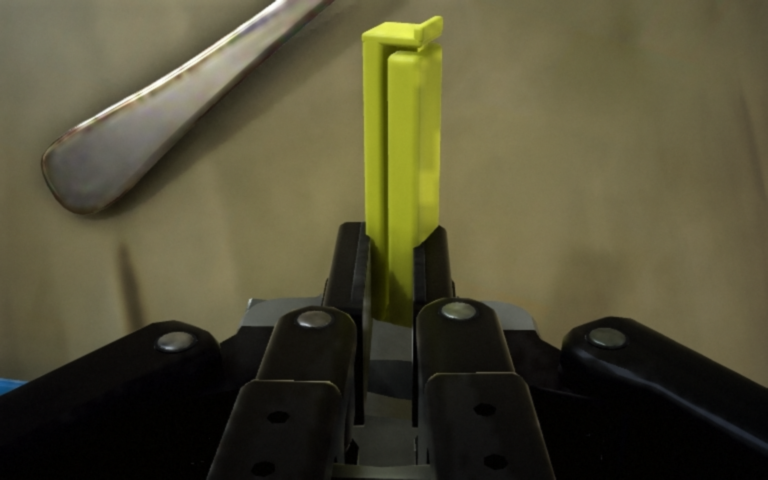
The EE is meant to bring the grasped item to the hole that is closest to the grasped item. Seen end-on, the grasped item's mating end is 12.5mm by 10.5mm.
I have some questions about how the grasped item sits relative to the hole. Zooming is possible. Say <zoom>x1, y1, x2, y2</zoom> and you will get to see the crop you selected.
<zoom>210, 90, 590, 470</zoom>
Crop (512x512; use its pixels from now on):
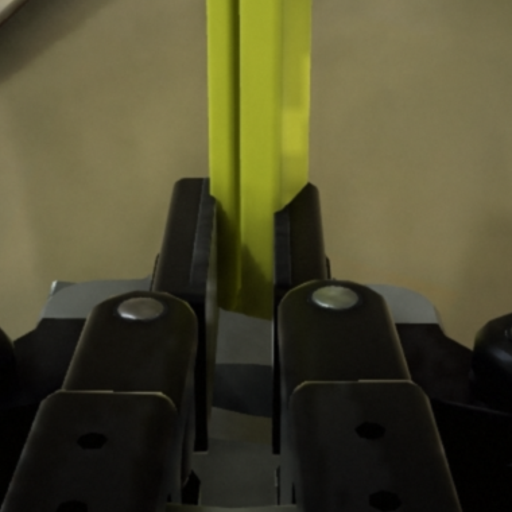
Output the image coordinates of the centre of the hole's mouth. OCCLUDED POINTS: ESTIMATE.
(247, 388)
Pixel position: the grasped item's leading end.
(257, 303)
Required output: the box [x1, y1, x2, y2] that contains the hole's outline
[207, 363, 287, 418]
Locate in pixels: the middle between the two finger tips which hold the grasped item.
(248, 245)
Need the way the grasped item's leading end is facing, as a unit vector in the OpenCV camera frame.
[0.01, 0.91, 0.42]
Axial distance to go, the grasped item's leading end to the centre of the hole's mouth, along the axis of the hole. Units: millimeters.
14 mm
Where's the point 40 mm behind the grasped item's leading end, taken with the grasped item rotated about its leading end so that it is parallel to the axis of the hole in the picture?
(298, 34)
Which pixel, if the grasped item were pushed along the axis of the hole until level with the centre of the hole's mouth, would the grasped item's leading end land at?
(245, 384)
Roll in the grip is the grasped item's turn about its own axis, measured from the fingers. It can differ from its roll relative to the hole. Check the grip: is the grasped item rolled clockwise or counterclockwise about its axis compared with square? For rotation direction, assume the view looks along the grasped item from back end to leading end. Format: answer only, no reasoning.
clockwise
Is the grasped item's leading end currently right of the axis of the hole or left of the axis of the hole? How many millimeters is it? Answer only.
0 mm
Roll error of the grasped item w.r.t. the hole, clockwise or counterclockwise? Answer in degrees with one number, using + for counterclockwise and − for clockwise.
-21
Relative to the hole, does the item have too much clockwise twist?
Yes.
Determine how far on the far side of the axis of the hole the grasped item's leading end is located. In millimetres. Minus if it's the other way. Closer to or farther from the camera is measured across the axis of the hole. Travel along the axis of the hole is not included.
1
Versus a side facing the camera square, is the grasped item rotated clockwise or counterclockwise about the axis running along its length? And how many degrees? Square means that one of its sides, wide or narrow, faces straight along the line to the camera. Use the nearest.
clockwise, 21°
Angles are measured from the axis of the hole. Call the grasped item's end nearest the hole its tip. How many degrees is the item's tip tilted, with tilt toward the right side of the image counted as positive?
7°
